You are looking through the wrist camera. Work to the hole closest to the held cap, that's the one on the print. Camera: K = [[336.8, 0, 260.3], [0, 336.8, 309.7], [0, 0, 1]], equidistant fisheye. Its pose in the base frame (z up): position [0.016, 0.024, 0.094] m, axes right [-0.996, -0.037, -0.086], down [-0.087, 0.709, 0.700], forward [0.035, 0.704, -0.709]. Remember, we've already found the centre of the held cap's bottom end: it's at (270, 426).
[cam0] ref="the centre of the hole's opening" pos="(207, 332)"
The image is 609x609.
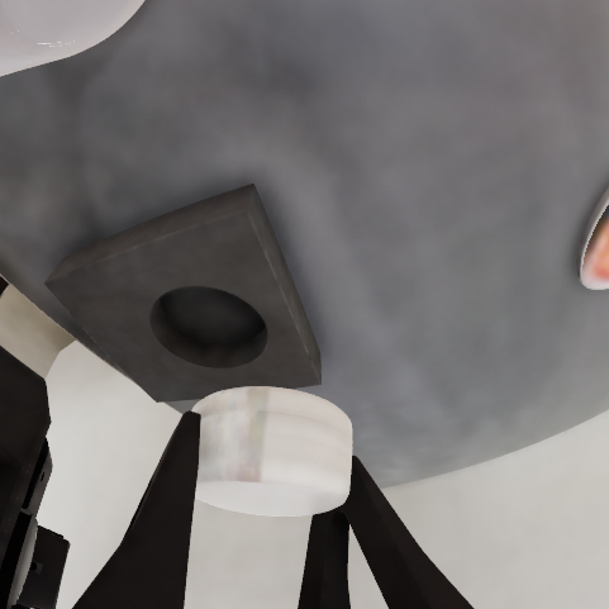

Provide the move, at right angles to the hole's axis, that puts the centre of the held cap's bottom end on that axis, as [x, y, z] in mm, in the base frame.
[24.6, 8.9, 0.0]

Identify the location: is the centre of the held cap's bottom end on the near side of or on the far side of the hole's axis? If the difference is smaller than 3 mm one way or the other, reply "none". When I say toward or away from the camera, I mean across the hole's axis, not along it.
Near side

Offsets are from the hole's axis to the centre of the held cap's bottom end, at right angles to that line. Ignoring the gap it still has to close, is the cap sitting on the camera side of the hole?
Yes

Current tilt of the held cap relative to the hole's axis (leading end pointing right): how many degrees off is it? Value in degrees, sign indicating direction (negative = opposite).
1

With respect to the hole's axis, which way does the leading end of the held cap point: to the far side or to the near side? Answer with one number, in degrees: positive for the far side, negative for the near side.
0

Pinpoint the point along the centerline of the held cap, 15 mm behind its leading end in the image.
(265, 481)

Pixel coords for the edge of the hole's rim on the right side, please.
(267, 342)

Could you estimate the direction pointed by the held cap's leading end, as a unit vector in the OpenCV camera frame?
[0.10, -0.70, 0.71]

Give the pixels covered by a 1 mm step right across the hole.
2.8

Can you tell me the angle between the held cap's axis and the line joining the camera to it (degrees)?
64

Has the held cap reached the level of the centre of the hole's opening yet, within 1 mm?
No

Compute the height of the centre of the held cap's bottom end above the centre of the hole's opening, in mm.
38.0

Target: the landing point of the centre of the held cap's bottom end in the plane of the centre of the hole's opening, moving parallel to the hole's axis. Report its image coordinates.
(278, 321)
